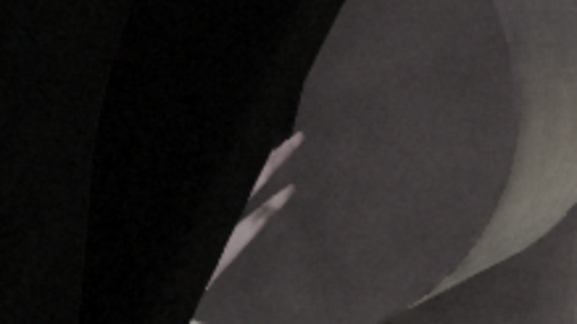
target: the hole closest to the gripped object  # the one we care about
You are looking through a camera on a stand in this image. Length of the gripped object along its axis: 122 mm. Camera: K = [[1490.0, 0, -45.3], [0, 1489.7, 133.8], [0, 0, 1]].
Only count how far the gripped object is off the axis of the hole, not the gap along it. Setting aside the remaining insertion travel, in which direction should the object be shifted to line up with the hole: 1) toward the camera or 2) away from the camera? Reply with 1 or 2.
2
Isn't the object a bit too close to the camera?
Yes
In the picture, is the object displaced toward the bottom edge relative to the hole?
Yes
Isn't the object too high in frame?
No
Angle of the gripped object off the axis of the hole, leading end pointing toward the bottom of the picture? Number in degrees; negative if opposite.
-13.5
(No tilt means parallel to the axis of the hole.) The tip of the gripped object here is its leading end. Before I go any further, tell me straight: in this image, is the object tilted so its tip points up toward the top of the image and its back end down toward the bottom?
Yes
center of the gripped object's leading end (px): (295, 162)
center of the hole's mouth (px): (263, 99)
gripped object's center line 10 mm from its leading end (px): (254, 200)
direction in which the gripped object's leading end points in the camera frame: [0.52, -0.29, 0.80]
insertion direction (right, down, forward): [0.56, -0.06, 0.82]
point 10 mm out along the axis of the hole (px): (217, 104)
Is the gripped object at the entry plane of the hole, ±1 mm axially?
yes
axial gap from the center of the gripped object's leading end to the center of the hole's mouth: 0.9 mm
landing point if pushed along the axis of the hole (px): (299, 162)
